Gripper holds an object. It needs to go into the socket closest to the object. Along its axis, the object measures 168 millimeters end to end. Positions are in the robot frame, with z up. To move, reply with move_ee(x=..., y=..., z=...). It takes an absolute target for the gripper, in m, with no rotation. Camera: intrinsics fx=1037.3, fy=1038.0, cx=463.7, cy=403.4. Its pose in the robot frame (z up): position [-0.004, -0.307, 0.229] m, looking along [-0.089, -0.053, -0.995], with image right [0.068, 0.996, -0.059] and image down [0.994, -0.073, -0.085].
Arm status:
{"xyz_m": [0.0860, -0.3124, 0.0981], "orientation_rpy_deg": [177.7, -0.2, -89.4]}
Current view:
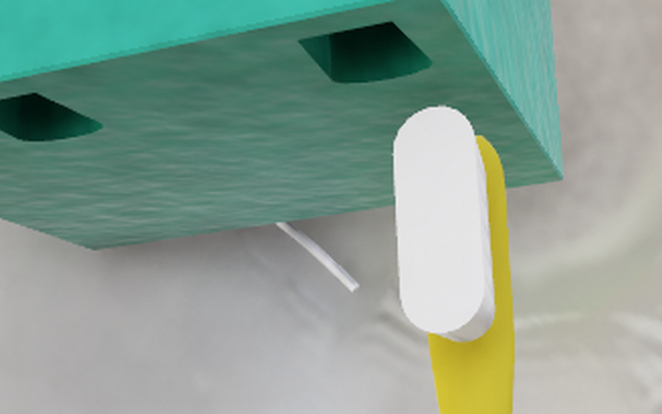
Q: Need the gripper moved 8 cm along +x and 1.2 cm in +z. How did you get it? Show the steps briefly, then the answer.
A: Now at [0.0860, -0.3124, 0.0981]
Move by [0.0800, 0.0000, 0.0120]
x: 0.0860 + 0.0800 = 0.1660
y: -0.3124 + 0.0000 = -0.3124
z: 0.0981 + 0.0120 = 0.1101
=> move_ee(x=0.1660, y=-0.3124, z=0.1101)
